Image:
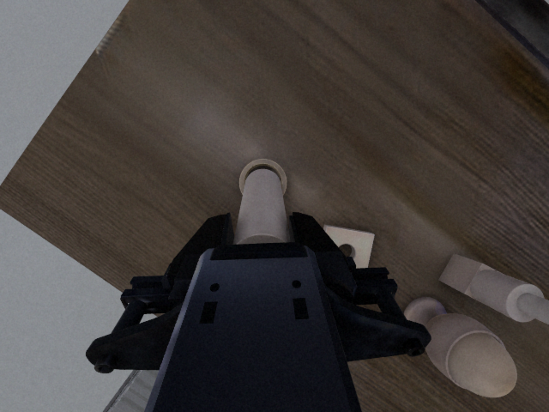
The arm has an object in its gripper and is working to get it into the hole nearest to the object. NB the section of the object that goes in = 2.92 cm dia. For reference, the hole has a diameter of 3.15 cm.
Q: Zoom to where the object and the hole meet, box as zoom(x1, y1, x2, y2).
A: zoom(210, 50, 400, 240)
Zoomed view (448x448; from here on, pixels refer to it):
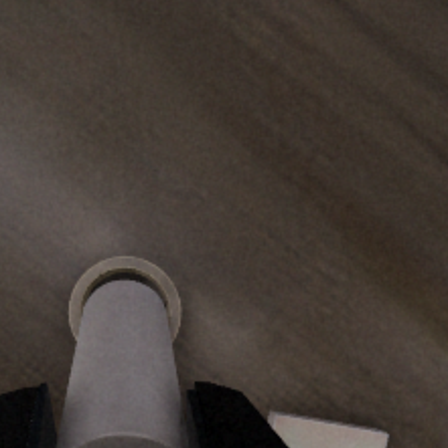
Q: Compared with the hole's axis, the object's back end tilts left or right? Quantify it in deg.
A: Right, 0.8°
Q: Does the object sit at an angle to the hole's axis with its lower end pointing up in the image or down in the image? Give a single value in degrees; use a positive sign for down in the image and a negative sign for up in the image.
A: -22.8
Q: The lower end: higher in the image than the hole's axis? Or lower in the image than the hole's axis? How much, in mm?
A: Lower, 3 mm
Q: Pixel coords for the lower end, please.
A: [124, 320]
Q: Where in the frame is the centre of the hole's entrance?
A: [125, 312]
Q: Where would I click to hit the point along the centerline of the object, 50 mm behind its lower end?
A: [124, 392]
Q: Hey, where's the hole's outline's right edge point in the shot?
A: [170, 312]
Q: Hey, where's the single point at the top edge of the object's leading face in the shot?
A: [124, 279]
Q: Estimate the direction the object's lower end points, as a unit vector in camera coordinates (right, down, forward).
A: [-0.04, -0.46, 0.89]
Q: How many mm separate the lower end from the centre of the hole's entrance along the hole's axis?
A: Can't tell exactly when looking along the axis: probably 0 to 13 mm. A look from the side would settle it.
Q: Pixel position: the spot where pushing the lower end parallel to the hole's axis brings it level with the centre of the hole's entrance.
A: [125, 320]
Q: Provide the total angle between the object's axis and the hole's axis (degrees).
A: 22.8°
